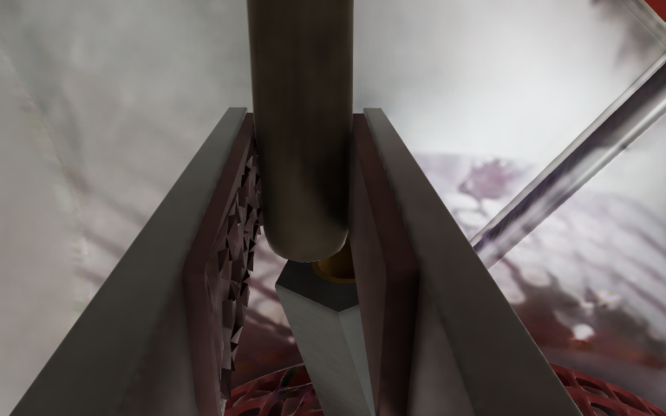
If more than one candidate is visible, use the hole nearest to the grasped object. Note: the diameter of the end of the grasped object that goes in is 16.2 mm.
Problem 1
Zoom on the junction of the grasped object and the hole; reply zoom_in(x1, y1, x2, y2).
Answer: zoom_in(100, 0, 470, 370)
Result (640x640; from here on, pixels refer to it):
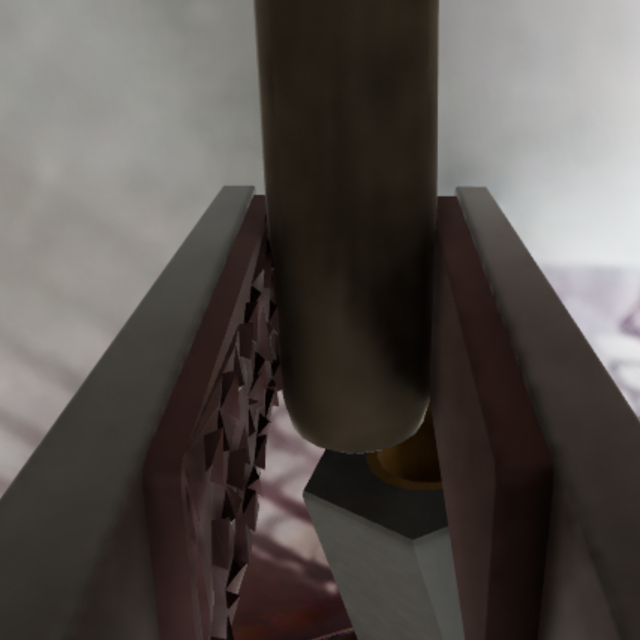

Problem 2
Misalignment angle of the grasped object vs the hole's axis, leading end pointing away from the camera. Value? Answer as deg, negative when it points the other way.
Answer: 5

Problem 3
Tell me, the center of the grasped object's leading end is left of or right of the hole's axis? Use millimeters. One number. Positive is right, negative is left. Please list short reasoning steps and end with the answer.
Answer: Leading end at (357, 421), hole at (448, 435)
Gap along the axis ≈ 5.8 mm
Pushed straight in, it lands at (372, 463)
Its miss has a component of 81.6 px left
Scale that way ≈ 8.81 px/mm
Offset = 81.6 / 8.81 = 9.3 mm
=> -9.3

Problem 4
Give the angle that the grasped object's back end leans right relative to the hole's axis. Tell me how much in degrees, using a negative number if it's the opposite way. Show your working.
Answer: Leading end at (357, 421)
30 mm back along its center line: (350, 153)
If it were straight, that would be at (270, 160)
The difference has a component of 78.6 px right
At about 10.66 px/mm, that's 78.6 / 10.66 = 7.4 mm
Its back end leans asin(7.4 / 30) = 14° that way, so its leading end points left
=> 14

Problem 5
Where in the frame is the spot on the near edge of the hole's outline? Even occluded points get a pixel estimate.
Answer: (464, 476)

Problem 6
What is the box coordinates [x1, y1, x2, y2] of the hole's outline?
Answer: [376, 394, 522, 481]

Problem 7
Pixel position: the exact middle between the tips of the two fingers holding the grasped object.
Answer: (356, 278)

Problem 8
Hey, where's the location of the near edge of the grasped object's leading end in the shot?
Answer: (365, 461)

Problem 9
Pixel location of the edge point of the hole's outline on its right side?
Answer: (520, 413)

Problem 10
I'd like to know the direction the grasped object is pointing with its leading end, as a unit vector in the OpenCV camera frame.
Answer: [0.00, 0.86, 0.50]

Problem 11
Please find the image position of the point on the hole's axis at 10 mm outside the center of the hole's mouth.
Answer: (427, 360)

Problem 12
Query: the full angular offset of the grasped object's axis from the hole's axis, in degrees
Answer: 15
